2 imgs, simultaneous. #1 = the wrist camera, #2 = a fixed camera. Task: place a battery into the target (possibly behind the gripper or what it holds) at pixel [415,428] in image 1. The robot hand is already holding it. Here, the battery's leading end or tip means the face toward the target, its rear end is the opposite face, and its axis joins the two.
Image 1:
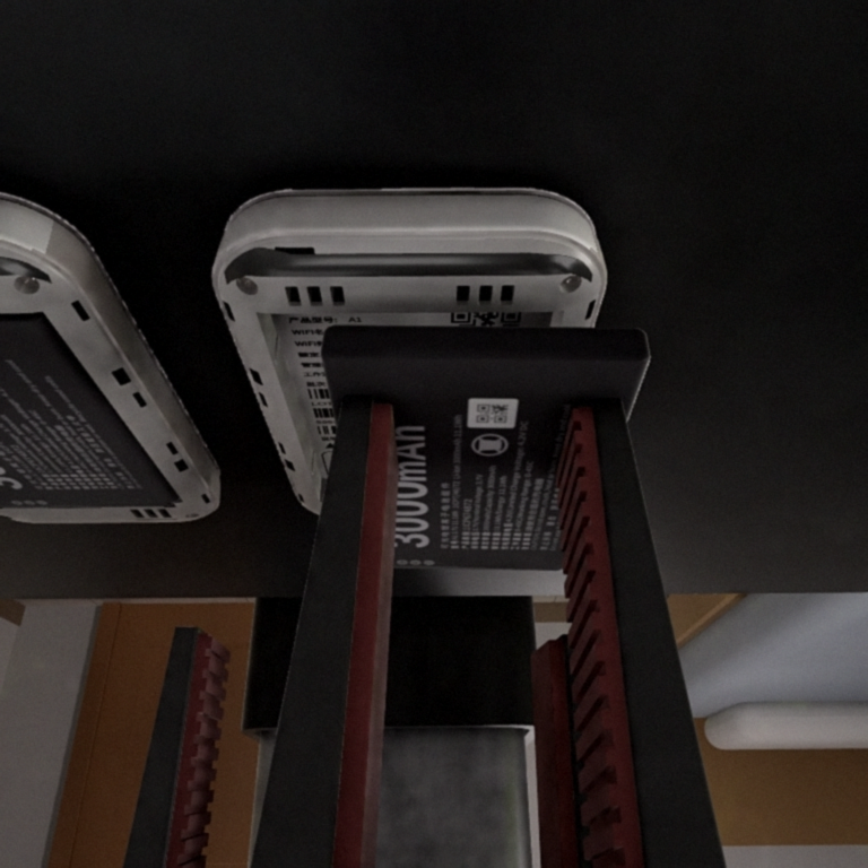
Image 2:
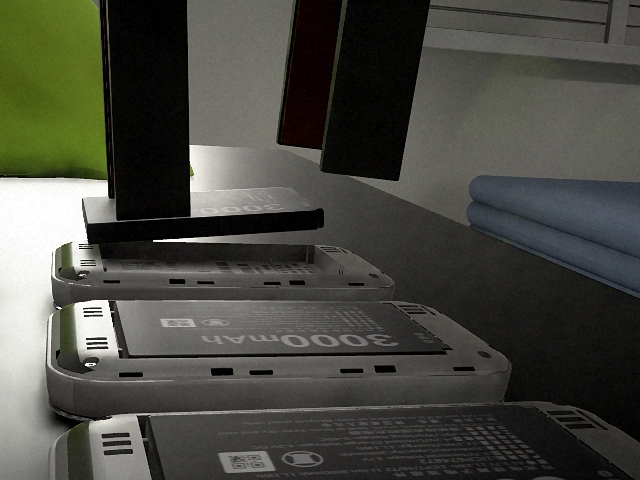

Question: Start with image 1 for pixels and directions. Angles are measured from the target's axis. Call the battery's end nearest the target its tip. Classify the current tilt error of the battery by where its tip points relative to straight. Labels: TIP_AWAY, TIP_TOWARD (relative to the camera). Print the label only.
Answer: TIP_AWAY
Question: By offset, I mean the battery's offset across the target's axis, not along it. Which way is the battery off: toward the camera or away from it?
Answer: Toward the camera, 5.4 mm.
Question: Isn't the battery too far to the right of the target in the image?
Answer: Yes
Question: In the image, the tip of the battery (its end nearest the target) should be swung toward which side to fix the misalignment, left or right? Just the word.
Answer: left
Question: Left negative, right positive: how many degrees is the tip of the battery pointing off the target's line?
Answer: 2°
